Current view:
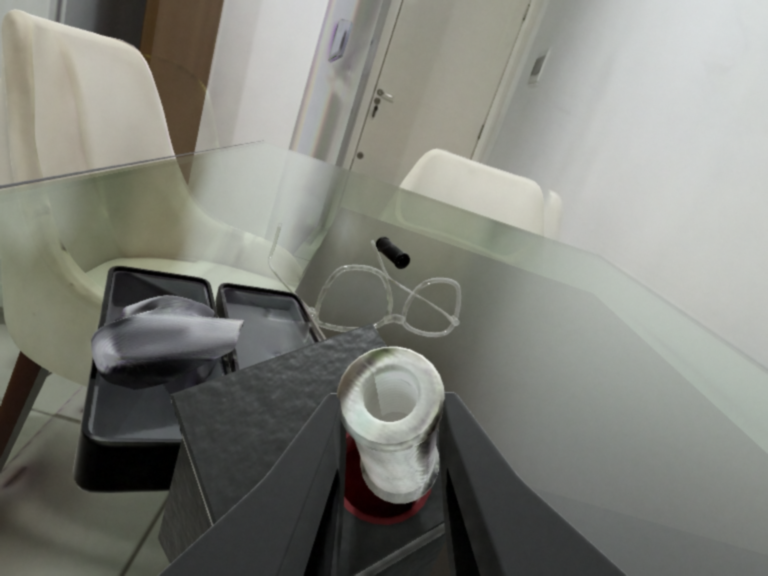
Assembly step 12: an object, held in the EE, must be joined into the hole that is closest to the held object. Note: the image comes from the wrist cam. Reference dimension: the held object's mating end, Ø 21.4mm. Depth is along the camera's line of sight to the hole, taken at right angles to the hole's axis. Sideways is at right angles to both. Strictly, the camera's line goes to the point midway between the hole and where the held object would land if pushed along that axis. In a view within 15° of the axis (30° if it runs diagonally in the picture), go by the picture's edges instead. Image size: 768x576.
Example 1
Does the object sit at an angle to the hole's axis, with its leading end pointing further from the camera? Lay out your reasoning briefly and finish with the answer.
Leading end at (400, 462)
30 mm back along its center line: (393, 427)
If it were straight, that would be at (426, 416)
The difference has a component of 23.8 px nearer to the camera
At about 3.93 px/mm, that's 23.8 / 3.93 = 6.1 mm
Its tail end leans asin(6.1 / 30) = 12° that way, so its leading end points further from the camera
=> yes
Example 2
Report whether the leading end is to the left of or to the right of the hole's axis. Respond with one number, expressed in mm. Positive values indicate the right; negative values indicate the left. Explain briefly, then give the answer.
Leading end at (400, 462), hole at (382, 468)
Gap along the axis ≈ 9.2 mm
Pushed straight in, it lands at (393, 474)
Its miss has a component of 13.1 px to the right
Scale that way ≈ 3.5 px/mm
Offset = 13.1 / 3.5 = 3.7 mm
=> 3.7
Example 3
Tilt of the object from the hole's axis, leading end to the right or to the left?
right
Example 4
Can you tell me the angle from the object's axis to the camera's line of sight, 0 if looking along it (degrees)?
15
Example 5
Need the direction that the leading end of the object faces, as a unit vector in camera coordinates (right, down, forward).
[0.08, 0.55, 0.83]
